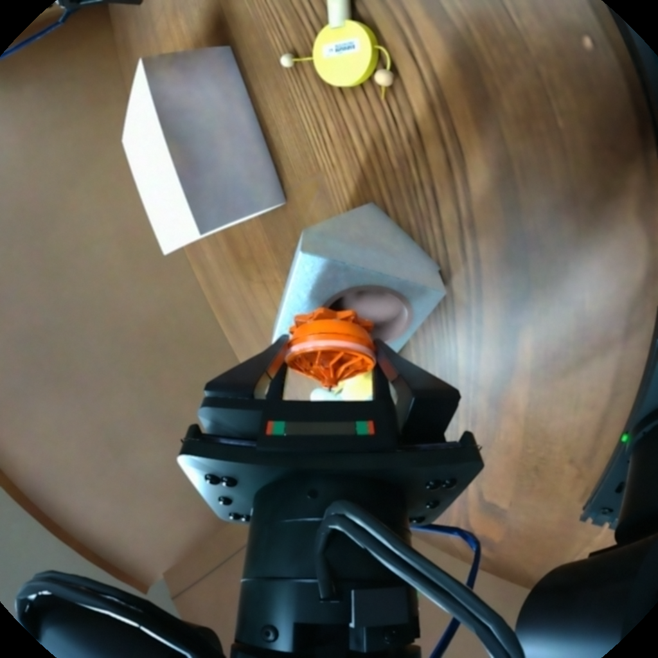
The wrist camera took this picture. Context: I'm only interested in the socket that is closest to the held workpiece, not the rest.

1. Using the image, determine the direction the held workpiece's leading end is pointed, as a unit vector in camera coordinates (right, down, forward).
[0.03, -0.90, 0.44]

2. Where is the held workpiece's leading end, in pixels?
(331, 328)

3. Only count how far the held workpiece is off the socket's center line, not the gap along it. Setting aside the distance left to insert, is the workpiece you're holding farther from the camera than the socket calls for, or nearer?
Nearer

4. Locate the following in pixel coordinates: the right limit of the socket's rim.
(407, 318)

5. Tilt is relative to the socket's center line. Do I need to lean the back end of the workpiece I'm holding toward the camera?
Yes.

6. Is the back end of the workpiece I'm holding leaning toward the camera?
No.

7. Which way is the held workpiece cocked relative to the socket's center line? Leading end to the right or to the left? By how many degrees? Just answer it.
3 degrees right

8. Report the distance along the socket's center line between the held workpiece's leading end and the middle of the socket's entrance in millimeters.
15 mm

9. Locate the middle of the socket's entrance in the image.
(365, 321)

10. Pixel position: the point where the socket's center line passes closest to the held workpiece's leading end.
(367, 338)

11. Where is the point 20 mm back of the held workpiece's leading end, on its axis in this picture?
(330, 359)

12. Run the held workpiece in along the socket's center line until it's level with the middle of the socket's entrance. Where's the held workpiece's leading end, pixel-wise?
(331, 310)

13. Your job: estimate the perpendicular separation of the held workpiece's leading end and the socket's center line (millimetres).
25
